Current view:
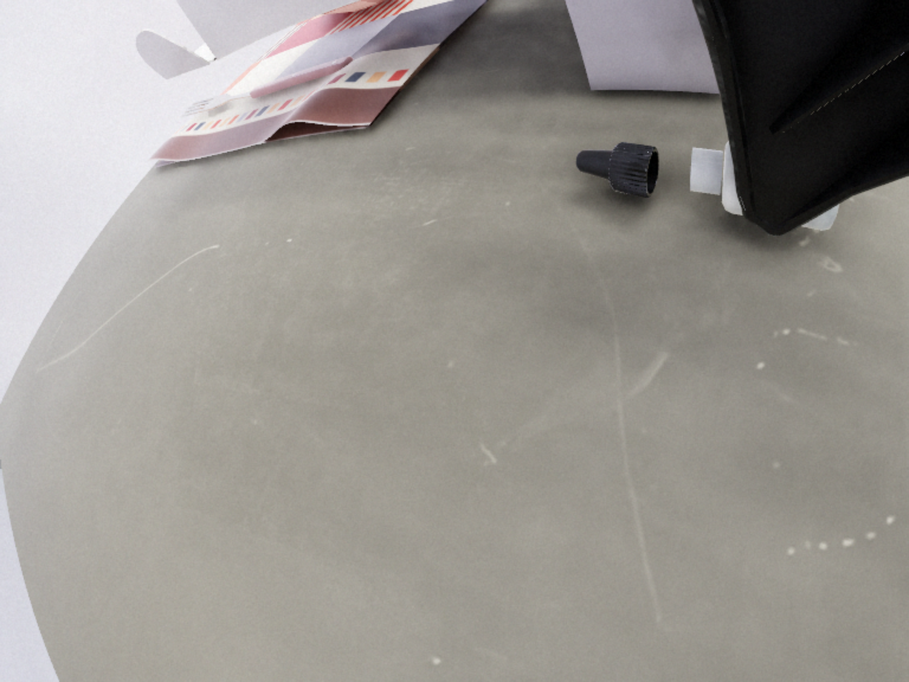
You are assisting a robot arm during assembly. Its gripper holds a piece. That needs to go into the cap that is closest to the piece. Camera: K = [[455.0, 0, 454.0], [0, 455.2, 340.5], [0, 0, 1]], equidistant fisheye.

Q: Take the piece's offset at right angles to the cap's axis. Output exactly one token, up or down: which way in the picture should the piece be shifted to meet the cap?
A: down

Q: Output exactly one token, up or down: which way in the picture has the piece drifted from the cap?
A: up

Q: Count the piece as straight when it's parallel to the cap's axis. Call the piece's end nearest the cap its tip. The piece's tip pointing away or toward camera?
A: toward

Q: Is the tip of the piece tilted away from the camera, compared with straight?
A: No

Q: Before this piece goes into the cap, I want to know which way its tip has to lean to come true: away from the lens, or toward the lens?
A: Away from the lens

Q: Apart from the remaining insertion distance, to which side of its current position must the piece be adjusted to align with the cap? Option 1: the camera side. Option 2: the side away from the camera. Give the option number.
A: 2

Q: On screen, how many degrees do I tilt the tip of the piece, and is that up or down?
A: 5°, up
